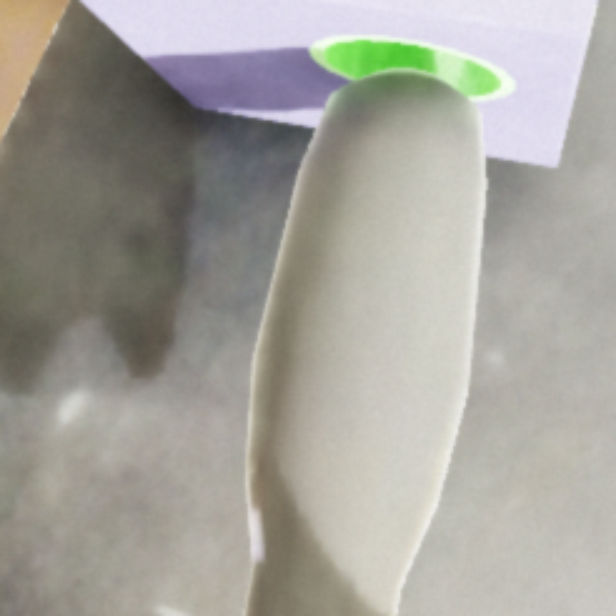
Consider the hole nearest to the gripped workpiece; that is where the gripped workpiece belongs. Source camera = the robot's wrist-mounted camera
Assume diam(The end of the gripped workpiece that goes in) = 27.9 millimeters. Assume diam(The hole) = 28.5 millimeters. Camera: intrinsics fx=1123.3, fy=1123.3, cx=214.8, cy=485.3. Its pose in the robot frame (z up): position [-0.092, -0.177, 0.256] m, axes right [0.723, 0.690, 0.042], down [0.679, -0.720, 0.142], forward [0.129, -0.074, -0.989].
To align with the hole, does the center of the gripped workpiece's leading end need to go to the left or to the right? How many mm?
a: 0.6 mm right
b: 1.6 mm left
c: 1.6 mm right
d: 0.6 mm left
d
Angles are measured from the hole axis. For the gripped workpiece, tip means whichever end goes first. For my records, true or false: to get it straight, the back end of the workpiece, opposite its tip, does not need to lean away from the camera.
False
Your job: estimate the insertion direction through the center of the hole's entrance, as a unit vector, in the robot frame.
[-0.53, 0.85, 0.00]
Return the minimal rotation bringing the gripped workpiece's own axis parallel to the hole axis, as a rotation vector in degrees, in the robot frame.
[11, 7, 1]
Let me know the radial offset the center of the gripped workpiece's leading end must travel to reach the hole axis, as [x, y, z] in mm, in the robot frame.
[-0.8, -0.5, 1.8]
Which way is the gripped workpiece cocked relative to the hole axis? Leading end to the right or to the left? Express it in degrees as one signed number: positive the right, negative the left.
-1
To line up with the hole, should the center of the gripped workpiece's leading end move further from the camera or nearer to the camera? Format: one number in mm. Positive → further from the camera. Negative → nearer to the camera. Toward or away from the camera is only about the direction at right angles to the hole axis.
-1.9
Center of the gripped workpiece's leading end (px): (411, 88)
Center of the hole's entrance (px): (411, 70)
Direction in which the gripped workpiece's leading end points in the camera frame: [0.21, -0.97, 0.10]
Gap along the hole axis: 2.2 mm
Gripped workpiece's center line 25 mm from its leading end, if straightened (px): (376, 243)
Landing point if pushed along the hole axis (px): (414, 74)
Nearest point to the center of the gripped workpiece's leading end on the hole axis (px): (407, 84)
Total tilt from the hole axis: 13°
